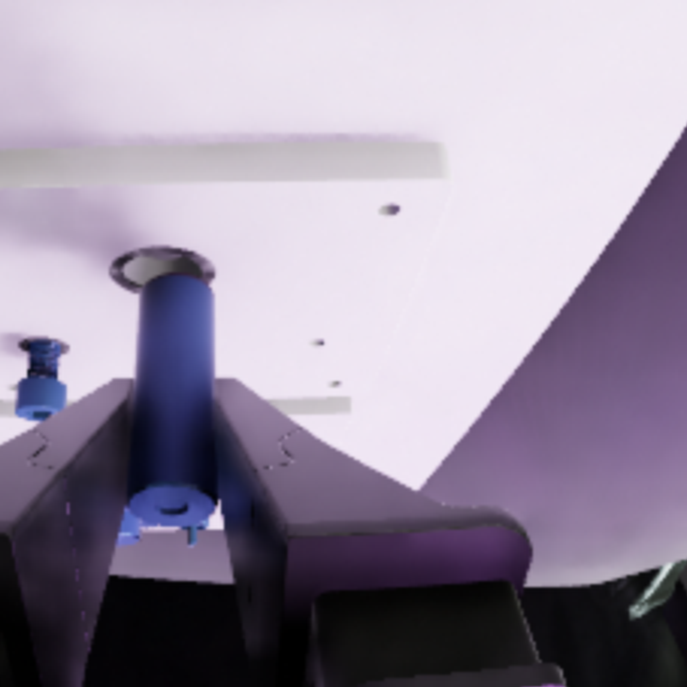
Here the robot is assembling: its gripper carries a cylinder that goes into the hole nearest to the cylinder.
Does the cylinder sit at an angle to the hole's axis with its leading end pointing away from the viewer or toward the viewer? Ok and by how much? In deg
away, 16.1°
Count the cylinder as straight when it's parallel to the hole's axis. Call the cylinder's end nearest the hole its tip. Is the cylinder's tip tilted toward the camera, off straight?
No.
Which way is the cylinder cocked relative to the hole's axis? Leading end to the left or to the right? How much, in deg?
right, 1.0°
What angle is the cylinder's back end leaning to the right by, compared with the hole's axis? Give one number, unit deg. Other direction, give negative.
-1.0
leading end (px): (176, 297)
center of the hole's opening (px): (162, 273)
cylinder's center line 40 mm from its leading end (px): (172, 463)
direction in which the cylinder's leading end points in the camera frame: [0.03, -0.69, 0.72]
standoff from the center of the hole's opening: 5.8 mm
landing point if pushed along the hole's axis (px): (177, 272)
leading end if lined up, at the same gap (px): (161, 297)
